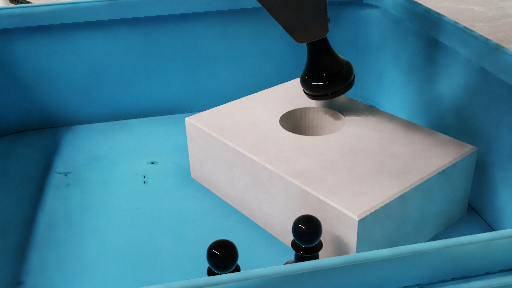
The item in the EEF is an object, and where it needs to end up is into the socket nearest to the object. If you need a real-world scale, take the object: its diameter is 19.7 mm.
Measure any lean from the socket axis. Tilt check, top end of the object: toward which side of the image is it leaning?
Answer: Left

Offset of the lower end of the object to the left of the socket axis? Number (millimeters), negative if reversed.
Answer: -6.0

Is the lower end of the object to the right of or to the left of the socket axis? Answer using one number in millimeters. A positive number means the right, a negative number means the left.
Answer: +6.0

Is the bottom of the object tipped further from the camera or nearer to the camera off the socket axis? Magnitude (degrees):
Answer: 7° further

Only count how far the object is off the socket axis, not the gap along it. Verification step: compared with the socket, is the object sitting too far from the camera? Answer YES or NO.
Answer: YES

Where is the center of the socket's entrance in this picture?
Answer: (312, 120)

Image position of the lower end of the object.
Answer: (329, 86)

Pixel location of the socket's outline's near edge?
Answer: (311, 136)

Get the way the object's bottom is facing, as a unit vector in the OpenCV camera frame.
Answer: [0.32, 0.79, 0.52]

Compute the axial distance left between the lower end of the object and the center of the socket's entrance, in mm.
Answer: 8.0

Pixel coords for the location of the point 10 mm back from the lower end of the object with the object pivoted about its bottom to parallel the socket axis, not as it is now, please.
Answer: (330, 60)

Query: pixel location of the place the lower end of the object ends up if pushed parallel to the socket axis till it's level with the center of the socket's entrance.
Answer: (329, 106)
